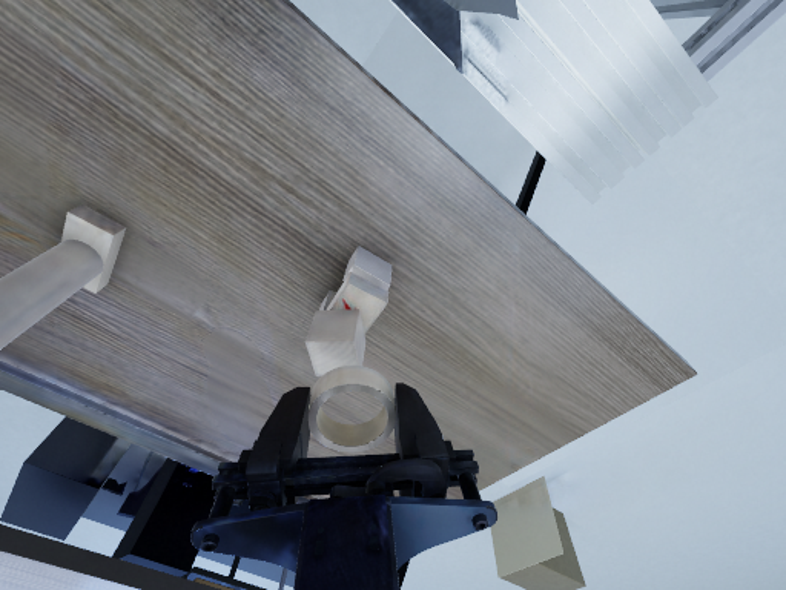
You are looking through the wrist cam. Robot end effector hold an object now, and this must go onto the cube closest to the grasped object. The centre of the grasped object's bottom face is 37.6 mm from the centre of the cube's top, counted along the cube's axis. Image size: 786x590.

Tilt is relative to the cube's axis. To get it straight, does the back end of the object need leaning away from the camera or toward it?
Away from the camera
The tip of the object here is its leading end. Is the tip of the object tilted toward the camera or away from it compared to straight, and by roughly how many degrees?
Away from the camera, 12°
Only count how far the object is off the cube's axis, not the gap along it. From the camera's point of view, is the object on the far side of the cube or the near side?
The near side
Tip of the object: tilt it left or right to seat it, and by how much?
Right by 5°
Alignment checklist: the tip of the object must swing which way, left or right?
right
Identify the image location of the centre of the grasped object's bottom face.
(352, 399)
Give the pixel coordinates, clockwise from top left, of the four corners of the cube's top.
(304, 342), (354, 340), (361, 375), (314, 377)
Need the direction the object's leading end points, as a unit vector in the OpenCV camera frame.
[-0.09, -0.39, 0.91]
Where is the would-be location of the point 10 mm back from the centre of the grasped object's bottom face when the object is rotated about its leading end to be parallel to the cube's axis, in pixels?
(349, 415)
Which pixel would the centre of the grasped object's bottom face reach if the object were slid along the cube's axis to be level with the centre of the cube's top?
(361, 349)
